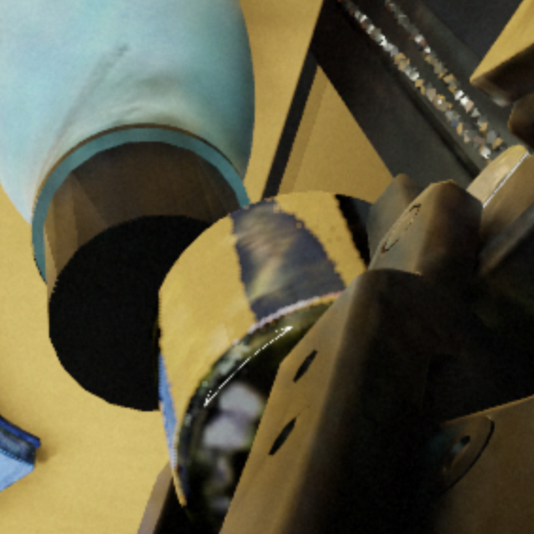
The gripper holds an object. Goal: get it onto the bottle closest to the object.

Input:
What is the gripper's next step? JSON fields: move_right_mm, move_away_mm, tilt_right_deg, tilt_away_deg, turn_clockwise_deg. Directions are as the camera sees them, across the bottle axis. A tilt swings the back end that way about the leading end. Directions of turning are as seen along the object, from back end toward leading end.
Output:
{"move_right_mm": -17.7, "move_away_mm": 6.6, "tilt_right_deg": 0, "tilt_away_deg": 1, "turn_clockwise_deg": 0}
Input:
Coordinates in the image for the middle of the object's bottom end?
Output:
[299, 331]
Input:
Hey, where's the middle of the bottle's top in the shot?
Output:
[161, 317]
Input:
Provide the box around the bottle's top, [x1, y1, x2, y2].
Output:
[48, 214, 271, 411]
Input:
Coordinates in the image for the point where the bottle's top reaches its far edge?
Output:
[191, 408]
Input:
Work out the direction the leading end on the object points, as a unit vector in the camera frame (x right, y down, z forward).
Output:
[-0.15, -0.50, 0.85]
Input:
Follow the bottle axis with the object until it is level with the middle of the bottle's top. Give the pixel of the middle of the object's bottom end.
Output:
[265, 245]
